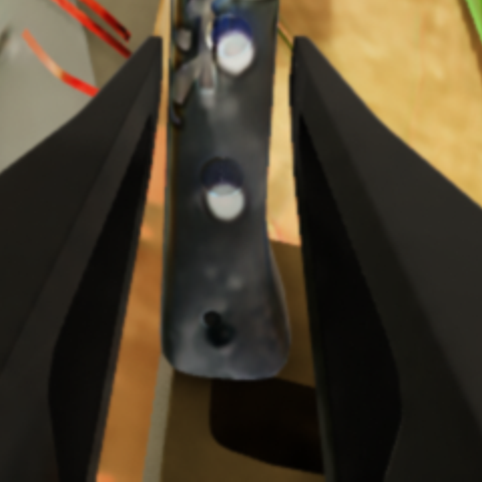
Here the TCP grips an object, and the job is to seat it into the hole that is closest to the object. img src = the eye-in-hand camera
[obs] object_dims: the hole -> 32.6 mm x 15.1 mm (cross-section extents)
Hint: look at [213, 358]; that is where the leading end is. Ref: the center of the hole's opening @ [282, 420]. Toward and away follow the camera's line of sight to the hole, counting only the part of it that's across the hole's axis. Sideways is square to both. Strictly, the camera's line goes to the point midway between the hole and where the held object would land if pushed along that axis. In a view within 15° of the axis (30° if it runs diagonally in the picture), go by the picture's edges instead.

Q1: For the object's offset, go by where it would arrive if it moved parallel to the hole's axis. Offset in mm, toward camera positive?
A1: -2.2 mm
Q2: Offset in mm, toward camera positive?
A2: -2.2 mm
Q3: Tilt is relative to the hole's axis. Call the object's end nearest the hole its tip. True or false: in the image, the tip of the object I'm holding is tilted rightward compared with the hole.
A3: True
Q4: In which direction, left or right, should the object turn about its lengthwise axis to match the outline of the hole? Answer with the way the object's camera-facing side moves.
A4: Left
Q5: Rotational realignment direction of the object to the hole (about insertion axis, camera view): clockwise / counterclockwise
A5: clockwise
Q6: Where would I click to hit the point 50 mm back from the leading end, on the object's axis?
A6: [244, 166]
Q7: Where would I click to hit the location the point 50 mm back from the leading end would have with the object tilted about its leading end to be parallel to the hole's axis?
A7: [258, 171]
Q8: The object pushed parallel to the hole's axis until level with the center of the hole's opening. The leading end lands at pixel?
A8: [212, 363]
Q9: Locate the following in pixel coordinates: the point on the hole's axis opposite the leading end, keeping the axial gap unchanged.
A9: [284, 415]
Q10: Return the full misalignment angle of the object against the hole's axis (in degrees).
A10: 4°
